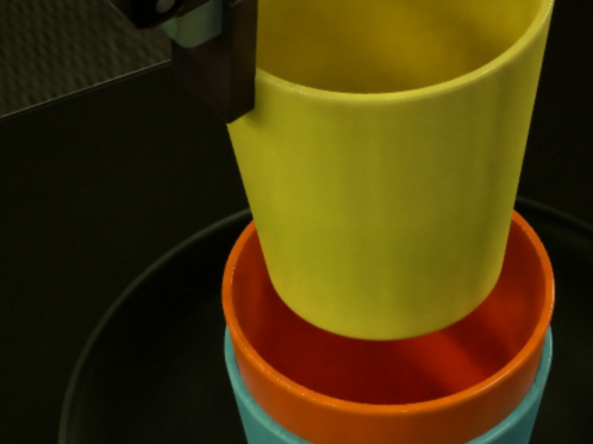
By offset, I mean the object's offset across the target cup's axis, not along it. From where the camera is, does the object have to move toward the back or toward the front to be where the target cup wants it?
front
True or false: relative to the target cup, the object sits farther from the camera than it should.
True
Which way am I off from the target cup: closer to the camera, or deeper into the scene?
Deeper into the scene.
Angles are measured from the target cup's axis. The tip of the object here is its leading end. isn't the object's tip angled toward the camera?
yes
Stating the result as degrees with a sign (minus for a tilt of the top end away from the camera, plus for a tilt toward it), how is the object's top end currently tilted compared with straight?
-3°
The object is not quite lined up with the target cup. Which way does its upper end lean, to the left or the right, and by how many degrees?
To the left, 2°
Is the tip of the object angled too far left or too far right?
Too far right
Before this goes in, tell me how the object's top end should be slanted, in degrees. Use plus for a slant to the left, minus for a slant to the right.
-2°
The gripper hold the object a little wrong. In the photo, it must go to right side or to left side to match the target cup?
Right side
